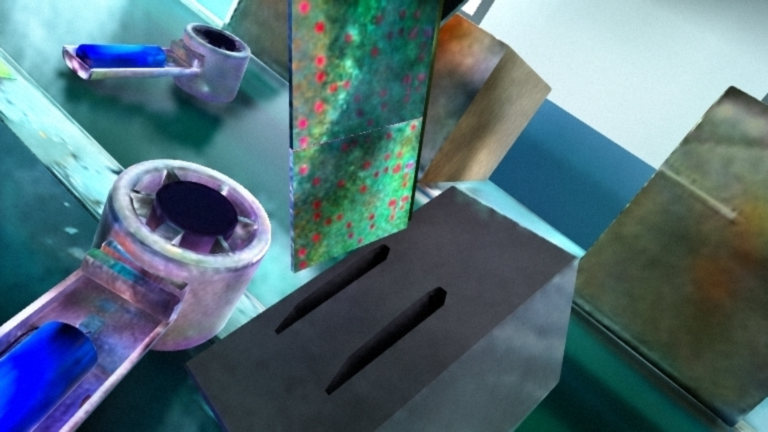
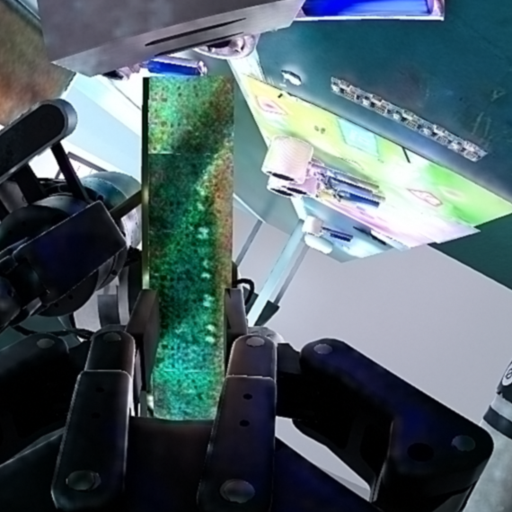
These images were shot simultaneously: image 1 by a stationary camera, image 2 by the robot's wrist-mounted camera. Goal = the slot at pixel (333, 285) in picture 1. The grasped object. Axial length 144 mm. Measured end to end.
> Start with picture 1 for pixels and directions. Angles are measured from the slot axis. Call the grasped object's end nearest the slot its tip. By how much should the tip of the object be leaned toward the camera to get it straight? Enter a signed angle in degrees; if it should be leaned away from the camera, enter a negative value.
-4°

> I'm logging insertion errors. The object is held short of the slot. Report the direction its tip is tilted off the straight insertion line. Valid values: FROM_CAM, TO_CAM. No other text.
TO_CAM

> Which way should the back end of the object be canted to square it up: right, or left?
It should be canted left.

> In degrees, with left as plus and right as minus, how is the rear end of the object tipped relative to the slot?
-14°
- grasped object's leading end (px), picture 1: [354, 242]
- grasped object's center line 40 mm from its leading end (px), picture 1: [367, 69]
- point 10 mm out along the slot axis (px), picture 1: [325, 256]
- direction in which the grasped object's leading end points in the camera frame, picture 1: [-0.09, 0.82, 0.57]
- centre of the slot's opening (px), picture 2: [198, 44]
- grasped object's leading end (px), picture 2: [187, 76]
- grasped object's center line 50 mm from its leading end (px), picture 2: [186, 212]
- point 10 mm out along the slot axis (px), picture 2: [205, 69]
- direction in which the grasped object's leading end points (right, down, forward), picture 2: [0.01, -1.00, -0.05]
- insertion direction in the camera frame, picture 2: [-0.24, -0.97, -0.09]
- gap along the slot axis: 11.4 mm
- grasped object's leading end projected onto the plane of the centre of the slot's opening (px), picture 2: [180, 47]
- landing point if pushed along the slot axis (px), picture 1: [362, 276]

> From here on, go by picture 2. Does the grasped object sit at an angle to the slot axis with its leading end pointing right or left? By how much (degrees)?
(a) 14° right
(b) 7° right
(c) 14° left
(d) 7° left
a

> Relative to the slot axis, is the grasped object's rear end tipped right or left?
left
